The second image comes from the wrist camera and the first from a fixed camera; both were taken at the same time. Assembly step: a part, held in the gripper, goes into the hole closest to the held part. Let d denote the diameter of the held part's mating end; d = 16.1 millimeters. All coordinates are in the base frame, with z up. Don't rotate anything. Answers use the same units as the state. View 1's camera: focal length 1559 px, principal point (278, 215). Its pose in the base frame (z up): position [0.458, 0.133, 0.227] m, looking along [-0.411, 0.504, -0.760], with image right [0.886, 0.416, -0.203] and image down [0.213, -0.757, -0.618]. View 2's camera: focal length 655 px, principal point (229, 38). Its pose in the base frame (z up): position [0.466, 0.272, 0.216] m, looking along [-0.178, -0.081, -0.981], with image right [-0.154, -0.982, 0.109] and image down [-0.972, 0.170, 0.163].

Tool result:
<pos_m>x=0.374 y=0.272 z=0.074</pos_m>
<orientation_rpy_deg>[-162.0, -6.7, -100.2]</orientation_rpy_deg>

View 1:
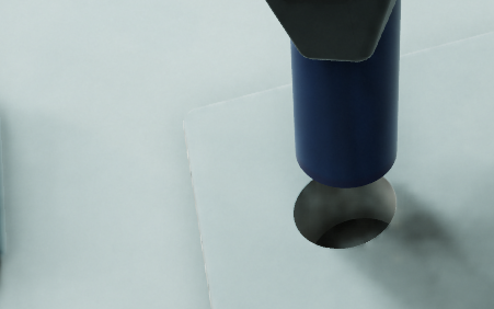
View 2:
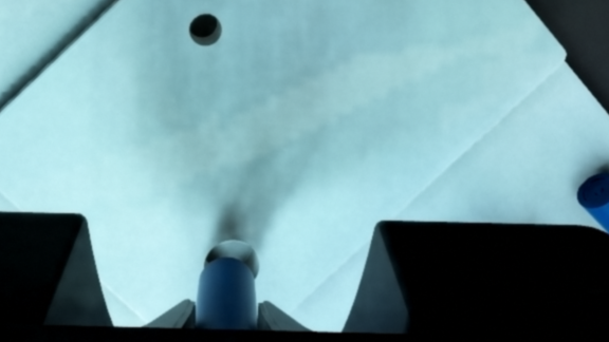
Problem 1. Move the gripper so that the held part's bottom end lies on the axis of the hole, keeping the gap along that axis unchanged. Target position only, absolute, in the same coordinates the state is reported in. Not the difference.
x=0.373 y=0.269 z=0.074
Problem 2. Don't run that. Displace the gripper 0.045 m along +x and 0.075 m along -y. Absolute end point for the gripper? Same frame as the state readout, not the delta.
x=0.419 y=0.197 z=0.074
